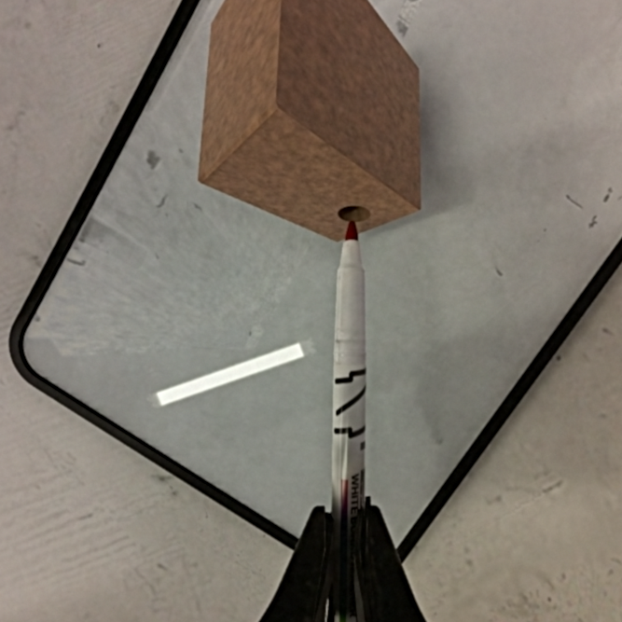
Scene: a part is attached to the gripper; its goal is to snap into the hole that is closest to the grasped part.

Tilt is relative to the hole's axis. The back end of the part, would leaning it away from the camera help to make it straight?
No
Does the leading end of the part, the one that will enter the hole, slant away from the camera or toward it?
toward
